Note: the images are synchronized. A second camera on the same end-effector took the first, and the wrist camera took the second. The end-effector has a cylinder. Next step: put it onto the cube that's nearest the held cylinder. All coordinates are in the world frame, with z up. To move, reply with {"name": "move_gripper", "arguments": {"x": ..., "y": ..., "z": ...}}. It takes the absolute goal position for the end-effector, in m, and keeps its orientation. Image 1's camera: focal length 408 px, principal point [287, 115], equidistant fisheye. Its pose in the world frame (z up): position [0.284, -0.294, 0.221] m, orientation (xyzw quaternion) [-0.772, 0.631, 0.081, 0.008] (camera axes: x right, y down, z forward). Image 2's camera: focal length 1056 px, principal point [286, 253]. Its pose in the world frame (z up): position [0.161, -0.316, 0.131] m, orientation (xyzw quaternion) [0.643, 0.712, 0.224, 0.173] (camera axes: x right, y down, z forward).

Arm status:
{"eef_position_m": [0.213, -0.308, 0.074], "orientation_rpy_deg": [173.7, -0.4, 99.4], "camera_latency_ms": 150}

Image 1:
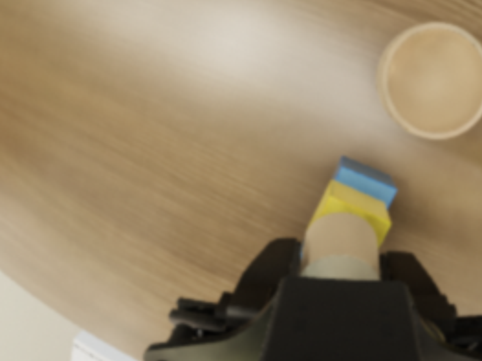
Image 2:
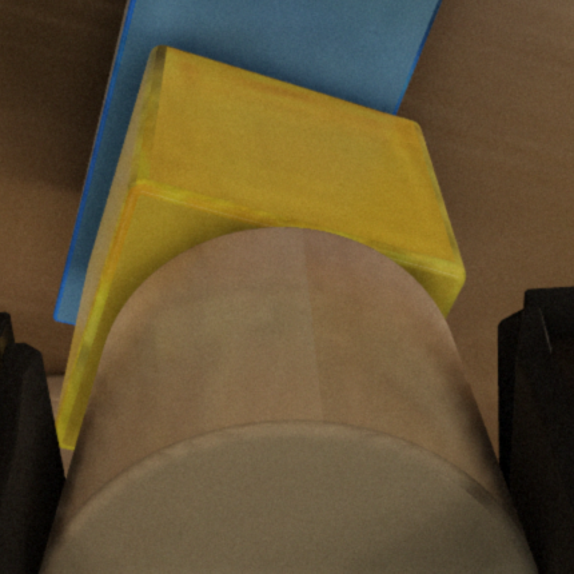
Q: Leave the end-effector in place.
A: {"name": "move_gripper", "arguments": {"x": 0.213, "y": -0.308, "z": 0.074}}
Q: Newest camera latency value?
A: 150 ms
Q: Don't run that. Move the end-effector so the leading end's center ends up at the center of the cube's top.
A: {"name": "move_gripper", "arguments": {"x": 0.213, "y": -0.310, "z": 0.070}}
